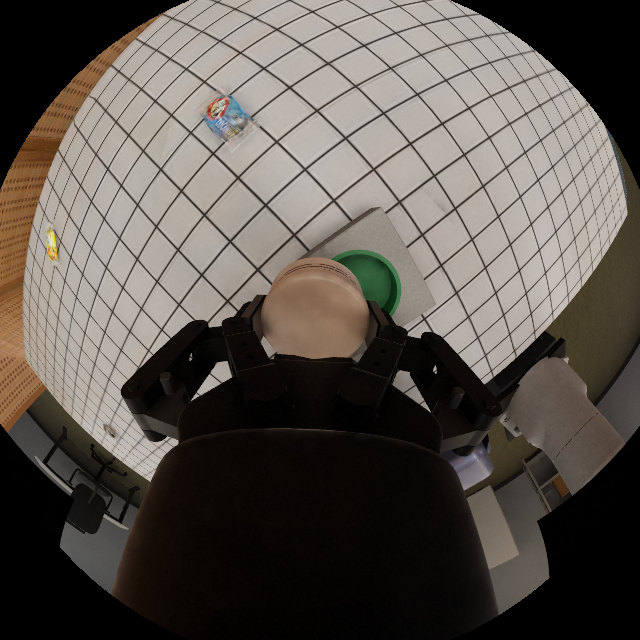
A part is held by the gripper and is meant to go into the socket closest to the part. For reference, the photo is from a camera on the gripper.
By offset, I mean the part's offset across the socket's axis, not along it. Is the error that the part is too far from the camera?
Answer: No
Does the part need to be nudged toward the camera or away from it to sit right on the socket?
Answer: Away from it
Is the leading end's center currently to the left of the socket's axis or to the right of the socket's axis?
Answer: left
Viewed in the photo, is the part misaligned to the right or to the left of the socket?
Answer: Left
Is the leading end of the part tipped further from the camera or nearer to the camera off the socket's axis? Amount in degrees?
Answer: nearer, 5.8°
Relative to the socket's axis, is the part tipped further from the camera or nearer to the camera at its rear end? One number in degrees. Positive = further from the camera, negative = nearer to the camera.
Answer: 5.8
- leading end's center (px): [315, 302]
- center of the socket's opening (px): [358, 294]
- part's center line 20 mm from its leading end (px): [315, 317]
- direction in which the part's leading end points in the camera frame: [0.01, -0.52, 0.85]
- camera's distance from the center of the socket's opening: 19.6 cm
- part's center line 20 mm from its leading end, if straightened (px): [315, 314]
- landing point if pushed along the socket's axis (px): [316, 289]
